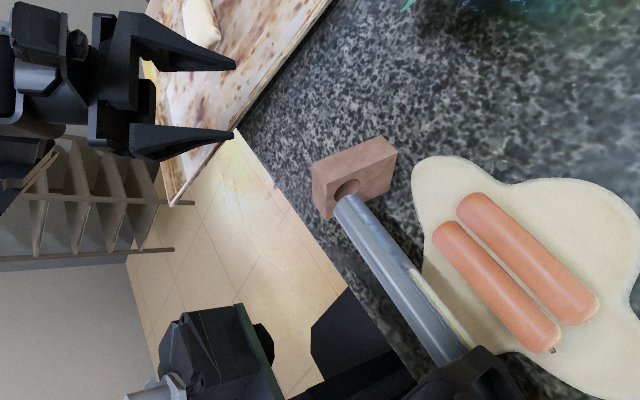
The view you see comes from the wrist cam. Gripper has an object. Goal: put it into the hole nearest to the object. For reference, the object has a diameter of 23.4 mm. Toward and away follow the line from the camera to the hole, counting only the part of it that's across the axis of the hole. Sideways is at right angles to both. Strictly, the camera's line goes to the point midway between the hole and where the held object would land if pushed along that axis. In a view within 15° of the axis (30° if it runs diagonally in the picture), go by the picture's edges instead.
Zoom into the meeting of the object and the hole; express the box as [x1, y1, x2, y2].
[290, 180, 440, 330]
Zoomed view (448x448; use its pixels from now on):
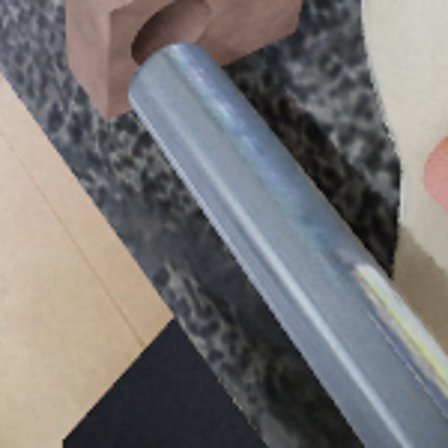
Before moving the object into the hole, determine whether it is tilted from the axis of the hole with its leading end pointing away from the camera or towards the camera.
away
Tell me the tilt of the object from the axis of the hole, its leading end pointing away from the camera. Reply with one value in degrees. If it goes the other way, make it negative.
8
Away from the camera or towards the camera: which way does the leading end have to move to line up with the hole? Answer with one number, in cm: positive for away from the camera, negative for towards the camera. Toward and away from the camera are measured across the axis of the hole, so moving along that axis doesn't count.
1.32
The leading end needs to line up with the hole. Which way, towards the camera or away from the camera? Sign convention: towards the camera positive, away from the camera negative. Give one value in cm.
-1.32
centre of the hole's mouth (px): (171, 32)
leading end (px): (168, 77)
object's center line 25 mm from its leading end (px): (219, 145)
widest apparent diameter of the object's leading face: 94 px
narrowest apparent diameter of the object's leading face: 57 px
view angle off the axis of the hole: 59 deg
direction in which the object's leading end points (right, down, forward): [-0.43, -0.63, 0.65]
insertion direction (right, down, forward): [-0.49, -0.69, 0.53]
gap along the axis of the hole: 1.78 cm
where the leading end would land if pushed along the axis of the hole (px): (132, 29)
